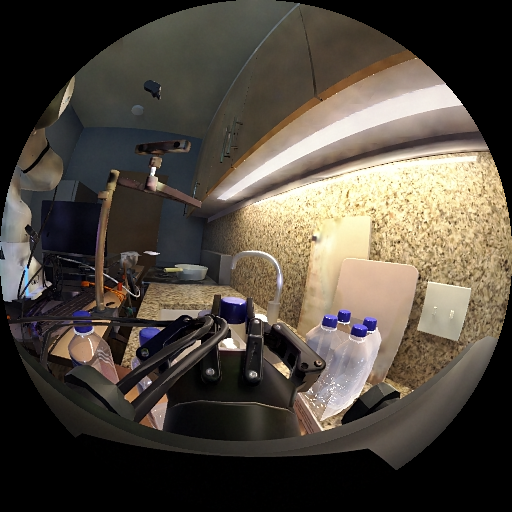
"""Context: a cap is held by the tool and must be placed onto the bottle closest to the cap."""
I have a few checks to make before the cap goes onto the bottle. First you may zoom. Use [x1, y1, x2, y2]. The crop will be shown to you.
[190, 280, 290, 380]
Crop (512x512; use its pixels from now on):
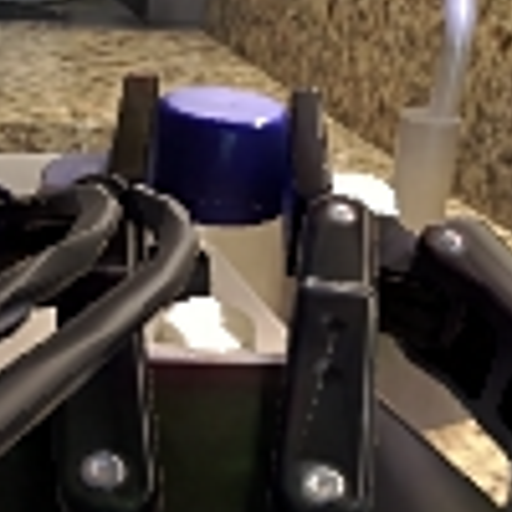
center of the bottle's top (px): [206, 323]
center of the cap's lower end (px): [215, 201]
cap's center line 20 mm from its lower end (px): [223, 111]
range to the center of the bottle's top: 22.0 cm
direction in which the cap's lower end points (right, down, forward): [-0.11, 0.99, -0.01]
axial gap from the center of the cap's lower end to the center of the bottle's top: 37 mm
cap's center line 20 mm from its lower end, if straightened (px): [223, 112]
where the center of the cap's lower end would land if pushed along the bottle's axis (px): [203, 348]

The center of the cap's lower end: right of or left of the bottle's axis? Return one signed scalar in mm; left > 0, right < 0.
0

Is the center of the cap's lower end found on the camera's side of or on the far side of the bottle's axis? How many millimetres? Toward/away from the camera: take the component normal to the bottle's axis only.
Unclear from this view: probably between 13 mm to the camera's side and 2 mm to the camera's side. I'd look again from closer, or from another side.
